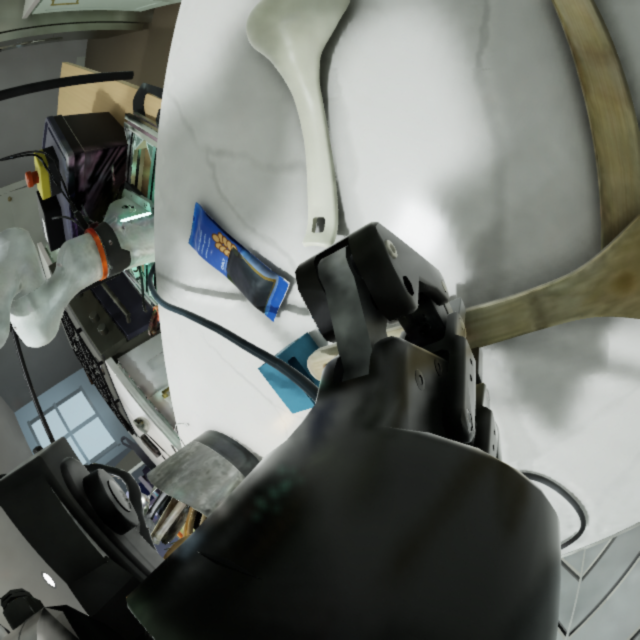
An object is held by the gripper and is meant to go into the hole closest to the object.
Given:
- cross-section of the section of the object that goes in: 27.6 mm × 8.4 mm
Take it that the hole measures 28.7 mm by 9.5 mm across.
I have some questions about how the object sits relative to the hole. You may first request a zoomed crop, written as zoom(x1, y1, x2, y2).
zoom(260, 310, 360, 410)
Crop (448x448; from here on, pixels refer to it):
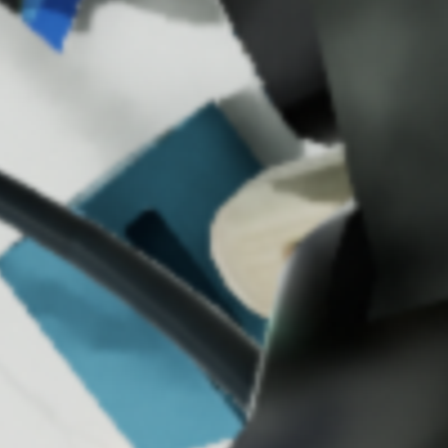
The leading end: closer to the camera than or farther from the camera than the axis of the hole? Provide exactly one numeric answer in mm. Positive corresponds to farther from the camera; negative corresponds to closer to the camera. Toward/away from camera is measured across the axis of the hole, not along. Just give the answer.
-0.4
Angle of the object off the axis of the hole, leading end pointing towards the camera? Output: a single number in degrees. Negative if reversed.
5
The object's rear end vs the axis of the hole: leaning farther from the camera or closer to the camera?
Farther
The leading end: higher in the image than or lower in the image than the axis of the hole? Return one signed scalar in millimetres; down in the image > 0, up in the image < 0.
0.8
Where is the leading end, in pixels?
(231, 263)
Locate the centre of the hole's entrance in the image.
(184, 280)
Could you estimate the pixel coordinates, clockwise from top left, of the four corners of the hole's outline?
(120, 231), (152, 203), (246, 328), (216, 358)
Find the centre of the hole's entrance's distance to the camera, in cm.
25.5 cm
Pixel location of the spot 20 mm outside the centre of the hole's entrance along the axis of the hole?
(248, 249)
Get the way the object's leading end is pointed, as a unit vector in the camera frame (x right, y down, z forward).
[-0.71, 0.25, 0.66]
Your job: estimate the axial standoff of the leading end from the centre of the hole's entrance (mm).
14.8 mm
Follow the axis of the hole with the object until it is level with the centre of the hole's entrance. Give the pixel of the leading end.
(184, 285)
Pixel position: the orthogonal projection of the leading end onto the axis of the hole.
(230, 257)
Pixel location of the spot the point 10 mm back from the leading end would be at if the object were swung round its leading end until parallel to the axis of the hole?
(265, 246)
